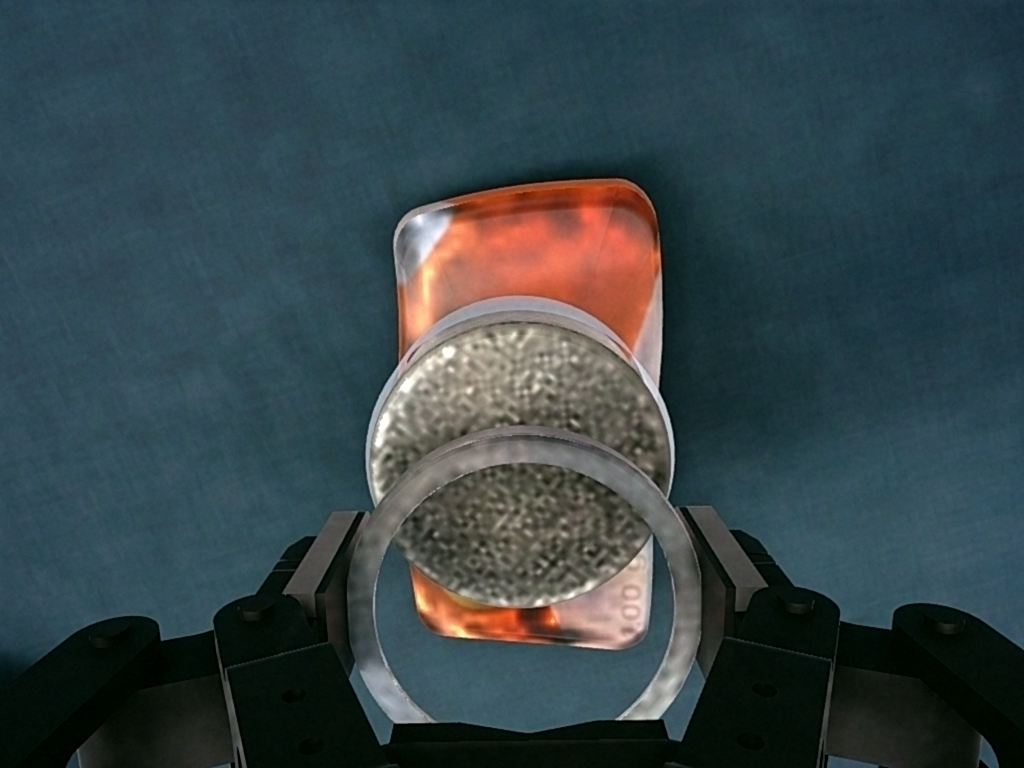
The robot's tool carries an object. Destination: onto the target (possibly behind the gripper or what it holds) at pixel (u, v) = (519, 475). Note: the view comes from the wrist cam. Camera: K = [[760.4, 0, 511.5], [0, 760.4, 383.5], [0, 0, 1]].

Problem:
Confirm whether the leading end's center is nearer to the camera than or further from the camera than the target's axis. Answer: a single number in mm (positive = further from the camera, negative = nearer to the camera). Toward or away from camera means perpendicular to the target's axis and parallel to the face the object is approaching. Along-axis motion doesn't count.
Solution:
+20.9
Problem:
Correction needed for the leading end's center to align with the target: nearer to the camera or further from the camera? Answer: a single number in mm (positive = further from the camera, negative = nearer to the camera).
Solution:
-20.9
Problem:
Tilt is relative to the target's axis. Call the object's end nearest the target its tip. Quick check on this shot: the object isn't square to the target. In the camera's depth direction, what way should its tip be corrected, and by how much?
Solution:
Toward the camera, 7.2°
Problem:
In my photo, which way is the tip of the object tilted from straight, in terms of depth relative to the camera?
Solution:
Away from the camera
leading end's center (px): x=523, y=593
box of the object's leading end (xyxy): [353, 425, 693, 752]
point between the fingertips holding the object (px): x=522, y=556
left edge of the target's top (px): x=367, y=477
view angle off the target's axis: 20.9 deg
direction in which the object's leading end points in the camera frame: [0.00, -0.12, 0.99]
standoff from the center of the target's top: 5.4 mm
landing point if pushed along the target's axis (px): x=523, y=578
